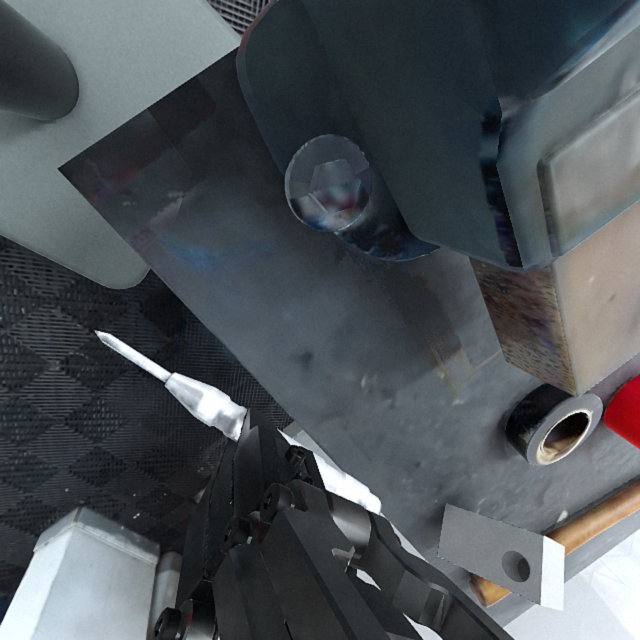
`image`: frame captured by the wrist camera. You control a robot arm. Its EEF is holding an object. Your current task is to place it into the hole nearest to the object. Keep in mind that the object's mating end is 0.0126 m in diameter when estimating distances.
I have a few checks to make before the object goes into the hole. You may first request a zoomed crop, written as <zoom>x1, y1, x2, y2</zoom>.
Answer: <zoom>290, 370, 560, 640</zoom>
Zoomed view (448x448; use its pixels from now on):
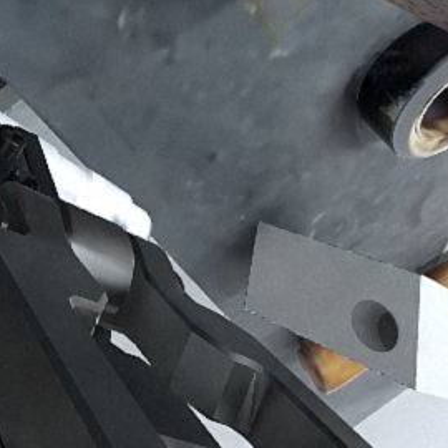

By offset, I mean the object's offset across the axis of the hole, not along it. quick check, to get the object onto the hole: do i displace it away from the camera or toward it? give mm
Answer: toward the camera, 5.1 mm

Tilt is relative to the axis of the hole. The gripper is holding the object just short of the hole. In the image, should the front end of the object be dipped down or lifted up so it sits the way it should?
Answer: up

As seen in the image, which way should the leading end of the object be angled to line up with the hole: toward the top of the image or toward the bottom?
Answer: top

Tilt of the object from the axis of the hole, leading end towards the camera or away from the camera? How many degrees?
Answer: towards, 22 deg

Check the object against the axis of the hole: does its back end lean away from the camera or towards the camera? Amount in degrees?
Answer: away, 22 deg
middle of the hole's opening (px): (374, 325)
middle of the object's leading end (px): (141, 235)
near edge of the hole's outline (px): (398, 334)
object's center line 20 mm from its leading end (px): (75, 192)
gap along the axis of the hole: 129.9 mm
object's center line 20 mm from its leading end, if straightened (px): (87, 214)
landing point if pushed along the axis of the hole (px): (358, 317)
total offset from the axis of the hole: 5.1 mm
